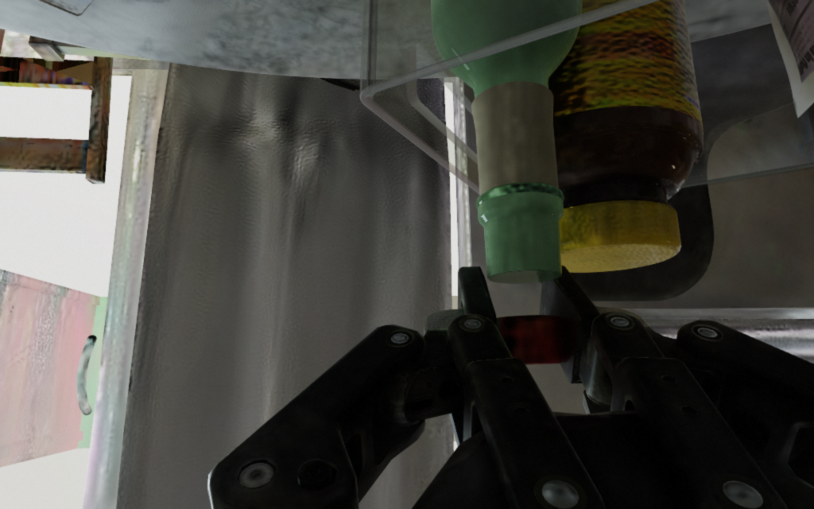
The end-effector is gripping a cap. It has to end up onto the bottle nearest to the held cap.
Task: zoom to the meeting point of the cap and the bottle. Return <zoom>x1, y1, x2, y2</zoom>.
<zoom>470, 230, 610, 370</zoom>
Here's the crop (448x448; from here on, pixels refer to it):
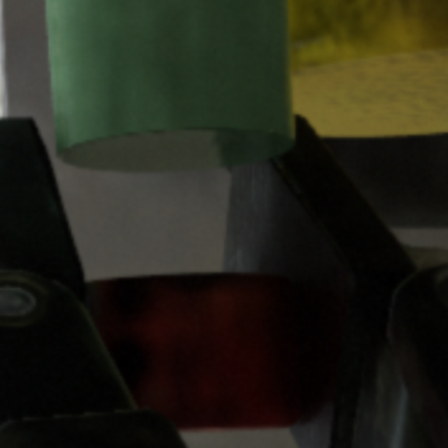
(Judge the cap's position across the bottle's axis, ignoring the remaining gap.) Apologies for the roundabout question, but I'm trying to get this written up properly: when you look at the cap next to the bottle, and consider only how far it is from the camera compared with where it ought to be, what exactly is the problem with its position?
It's too far from the camera
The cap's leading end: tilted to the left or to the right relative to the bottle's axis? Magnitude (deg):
1° left
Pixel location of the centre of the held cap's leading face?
(160, 287)
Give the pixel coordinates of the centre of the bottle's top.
(174, 152)
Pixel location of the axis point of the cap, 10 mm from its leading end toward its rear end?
(169, 395)
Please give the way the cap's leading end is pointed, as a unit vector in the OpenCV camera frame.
[-0.03, -0.97, 0.23]
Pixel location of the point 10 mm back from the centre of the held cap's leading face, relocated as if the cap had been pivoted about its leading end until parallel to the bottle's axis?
(167, 395)
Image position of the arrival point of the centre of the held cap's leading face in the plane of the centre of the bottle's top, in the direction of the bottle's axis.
(152, 163)
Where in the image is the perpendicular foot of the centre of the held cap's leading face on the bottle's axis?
(182, 281)
